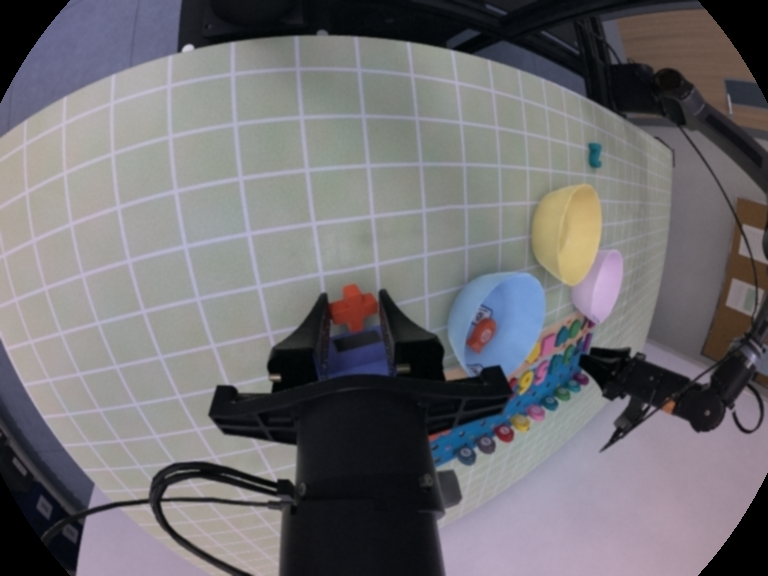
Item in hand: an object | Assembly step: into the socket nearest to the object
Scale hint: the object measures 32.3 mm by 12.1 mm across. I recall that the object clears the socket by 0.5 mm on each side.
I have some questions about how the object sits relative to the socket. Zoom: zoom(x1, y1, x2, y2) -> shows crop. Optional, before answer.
zoom(310, 260, 420, 370)
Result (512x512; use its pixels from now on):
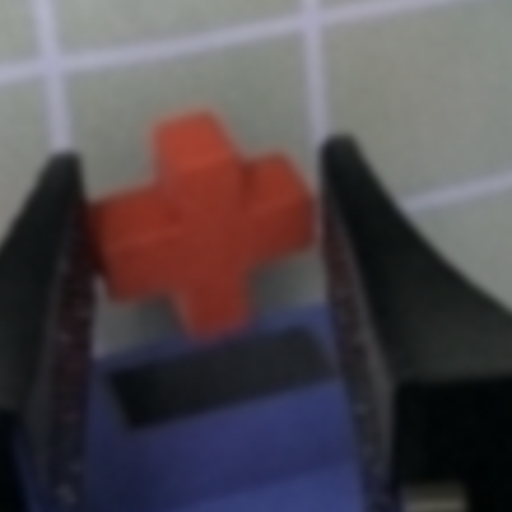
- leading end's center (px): (209, 311)
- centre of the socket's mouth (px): (221, 376)
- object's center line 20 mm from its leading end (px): (200, 210)
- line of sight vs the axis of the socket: 45°
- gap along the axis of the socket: 7.4 mm
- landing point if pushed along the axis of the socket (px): (208, 346)
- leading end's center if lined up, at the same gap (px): (221, 341)

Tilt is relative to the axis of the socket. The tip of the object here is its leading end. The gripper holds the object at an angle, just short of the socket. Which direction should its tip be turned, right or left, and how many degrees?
Left, 4 degrees

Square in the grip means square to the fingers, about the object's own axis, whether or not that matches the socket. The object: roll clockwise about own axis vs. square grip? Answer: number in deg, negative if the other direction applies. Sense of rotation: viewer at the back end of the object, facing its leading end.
-17

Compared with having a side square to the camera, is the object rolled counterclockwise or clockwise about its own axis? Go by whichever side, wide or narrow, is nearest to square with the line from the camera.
counterclockwise

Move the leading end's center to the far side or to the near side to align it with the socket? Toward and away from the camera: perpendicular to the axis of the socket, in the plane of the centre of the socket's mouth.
near side

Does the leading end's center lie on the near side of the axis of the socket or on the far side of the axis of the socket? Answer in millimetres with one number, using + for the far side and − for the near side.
6.7

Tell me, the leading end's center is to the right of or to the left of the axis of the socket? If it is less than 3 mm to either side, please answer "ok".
ok
